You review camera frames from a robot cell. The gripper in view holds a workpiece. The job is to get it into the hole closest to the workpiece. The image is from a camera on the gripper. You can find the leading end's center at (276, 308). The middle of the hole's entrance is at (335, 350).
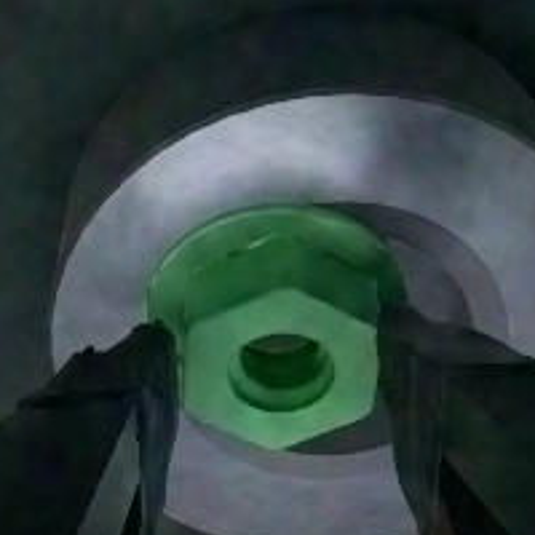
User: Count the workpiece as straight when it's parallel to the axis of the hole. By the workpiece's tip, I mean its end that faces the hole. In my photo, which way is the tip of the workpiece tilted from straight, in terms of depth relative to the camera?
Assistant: Toward the camera
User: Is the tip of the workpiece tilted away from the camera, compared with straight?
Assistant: No
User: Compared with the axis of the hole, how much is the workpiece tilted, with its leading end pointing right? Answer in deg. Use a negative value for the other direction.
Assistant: +0.8
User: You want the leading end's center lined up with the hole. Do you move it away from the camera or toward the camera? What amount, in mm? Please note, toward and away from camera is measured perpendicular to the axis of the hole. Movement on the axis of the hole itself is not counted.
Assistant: away, 9.7 mm
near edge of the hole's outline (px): (322, 233)
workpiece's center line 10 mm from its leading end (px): (280, 360)
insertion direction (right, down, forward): [-0.04, -0.51, 0.86]
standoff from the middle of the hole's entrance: 2.0 mm
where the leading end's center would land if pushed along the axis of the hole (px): (275, 299)
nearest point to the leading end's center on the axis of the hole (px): (337, 360)
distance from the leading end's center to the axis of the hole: 12.0 mm
